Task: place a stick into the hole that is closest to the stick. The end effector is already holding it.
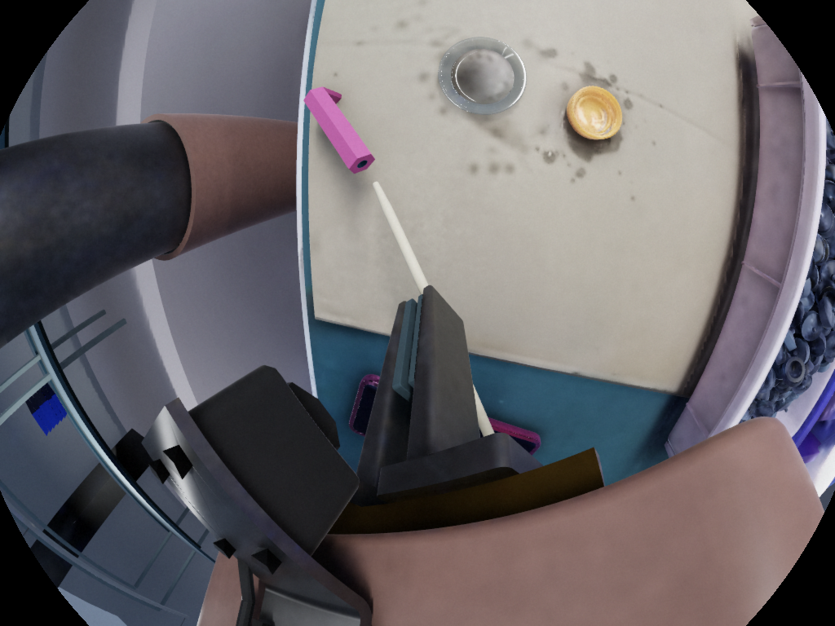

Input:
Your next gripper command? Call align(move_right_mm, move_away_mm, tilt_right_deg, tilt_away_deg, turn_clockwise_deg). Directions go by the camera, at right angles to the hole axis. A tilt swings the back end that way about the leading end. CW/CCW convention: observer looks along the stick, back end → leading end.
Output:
align(0.0, 1.7, 6, 16, 0)

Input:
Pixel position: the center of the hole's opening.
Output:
(362, 164)

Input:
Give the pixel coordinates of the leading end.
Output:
(375, 183)

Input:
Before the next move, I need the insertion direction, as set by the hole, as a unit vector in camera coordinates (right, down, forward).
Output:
[-0.53, -0.85, 0.00]

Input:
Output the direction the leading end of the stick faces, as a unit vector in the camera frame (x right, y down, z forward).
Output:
[-0.38, -0.89, 0.26]

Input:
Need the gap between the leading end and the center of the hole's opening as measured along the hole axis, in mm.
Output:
14

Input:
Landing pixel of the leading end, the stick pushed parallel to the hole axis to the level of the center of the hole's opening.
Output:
(361, 162)
